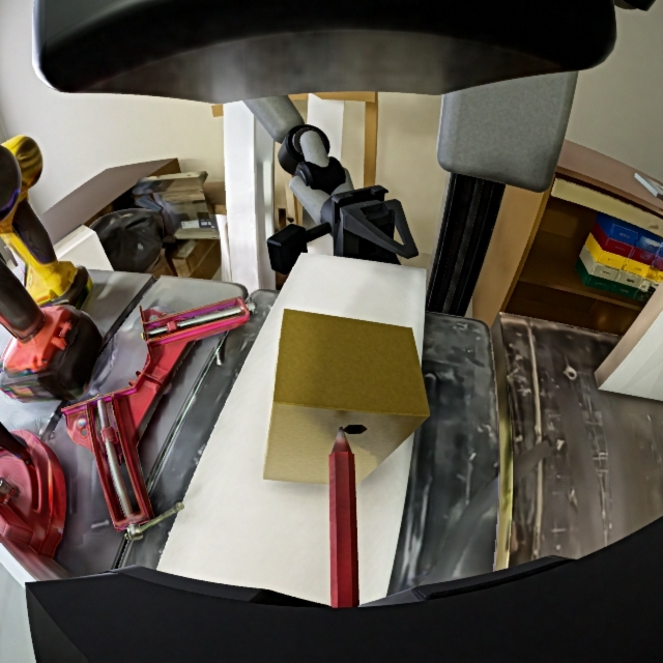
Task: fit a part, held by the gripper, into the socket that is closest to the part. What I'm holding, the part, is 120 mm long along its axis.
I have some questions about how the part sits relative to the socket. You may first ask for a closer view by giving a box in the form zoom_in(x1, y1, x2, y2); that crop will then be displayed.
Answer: zoom_in(260, 380, 420, 540)
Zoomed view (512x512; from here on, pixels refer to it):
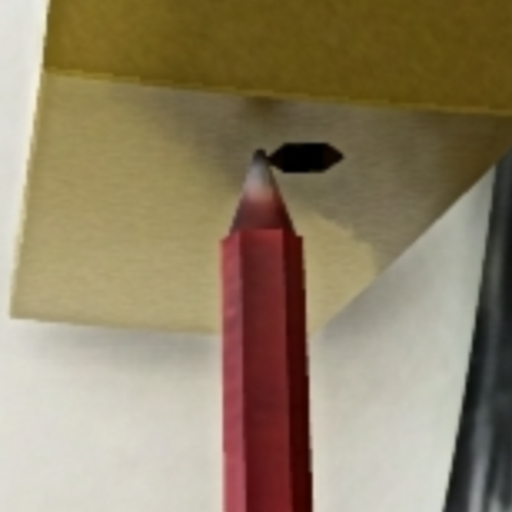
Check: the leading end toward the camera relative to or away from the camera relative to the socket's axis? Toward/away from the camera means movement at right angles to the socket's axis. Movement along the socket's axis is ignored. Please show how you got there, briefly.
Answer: Leading end at [259, 148], socket at [304, 158]
Gap along the axis ≈ 1.5 mm
Pushed straight in, it lands at [259, 135]
Its miss has a component of 24.5 px toward the camera
Scale that way ≈ 3.86 px/mm
Offset = 24.5 / 3.86 = 6.3 mm
Answer: Toward
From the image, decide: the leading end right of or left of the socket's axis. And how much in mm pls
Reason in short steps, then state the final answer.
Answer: Leading end at [259, 148], socket at [304, 158]
Gap along the axis ≈ 1.5 mm
Pushed straight in, it lands at [259, 135]
Its miss has a component of 44.7 px left
Scale that way ≈ 9.21 px/mm
Offset = 44.7 / 9.21 = 4.9 mm
Answer: Left, 4.9 mm
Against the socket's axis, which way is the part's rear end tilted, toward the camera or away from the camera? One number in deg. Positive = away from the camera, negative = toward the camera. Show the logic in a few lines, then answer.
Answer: If it were straight, the part would be seen about 65° from end-on
It's seen about 70° from end-on
Its rear end leans 70 - 65 = 5° away from the camera, so its leading end points toward the camera
Answer: 5
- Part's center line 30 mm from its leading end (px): [266, 431]
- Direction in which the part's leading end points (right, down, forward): [-0.01, -0.81, 0.59]
